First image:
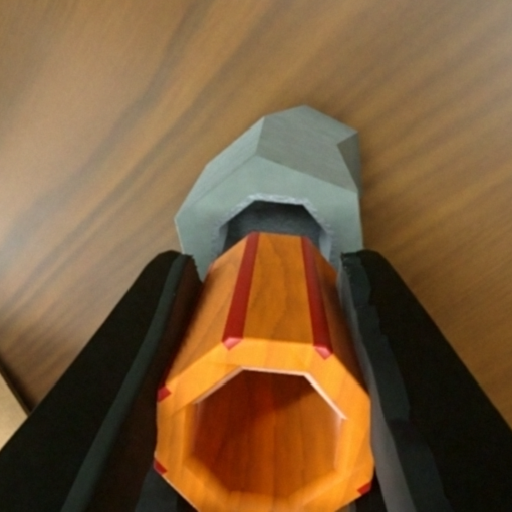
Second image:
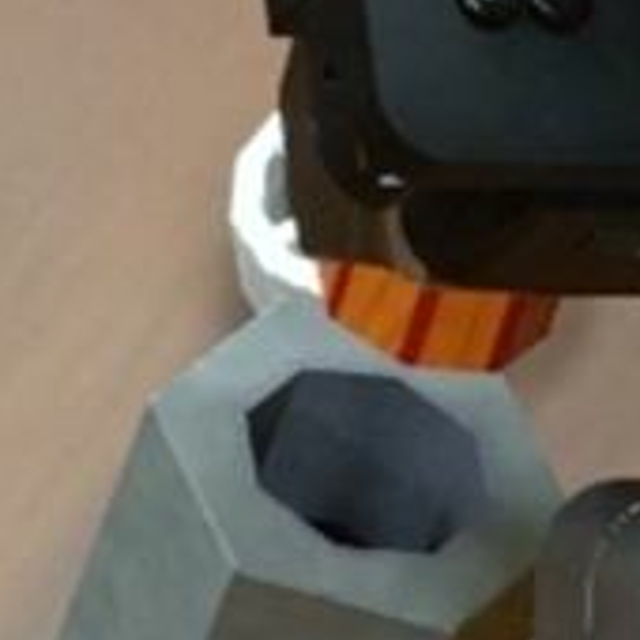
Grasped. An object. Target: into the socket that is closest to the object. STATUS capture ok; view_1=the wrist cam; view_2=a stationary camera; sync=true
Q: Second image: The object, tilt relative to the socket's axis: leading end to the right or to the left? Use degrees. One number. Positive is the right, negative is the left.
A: 3.0

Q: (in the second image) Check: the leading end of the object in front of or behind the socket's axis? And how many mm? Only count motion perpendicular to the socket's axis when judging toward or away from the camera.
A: behind, 2 mm

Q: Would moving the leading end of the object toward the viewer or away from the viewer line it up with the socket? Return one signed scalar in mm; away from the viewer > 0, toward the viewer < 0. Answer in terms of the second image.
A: -2

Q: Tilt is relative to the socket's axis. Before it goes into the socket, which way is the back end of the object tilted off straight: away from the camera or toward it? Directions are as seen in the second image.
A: The back end is tilted 5.7° away from the camera.

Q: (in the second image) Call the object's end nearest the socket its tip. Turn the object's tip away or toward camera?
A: away
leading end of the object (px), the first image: [273, 296]
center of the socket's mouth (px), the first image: [273, 254]
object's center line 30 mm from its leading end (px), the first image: [267, 415]
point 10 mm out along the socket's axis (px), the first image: [272, 277]
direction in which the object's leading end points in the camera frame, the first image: [0.02, -0.26, 0.97]
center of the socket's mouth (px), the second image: [367, 460]
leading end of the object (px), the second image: [428, 298]
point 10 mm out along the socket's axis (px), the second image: [397, 387]
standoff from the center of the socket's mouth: 20 mm
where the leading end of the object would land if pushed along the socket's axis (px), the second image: [367, 445]
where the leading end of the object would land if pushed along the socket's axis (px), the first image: [275, 245]
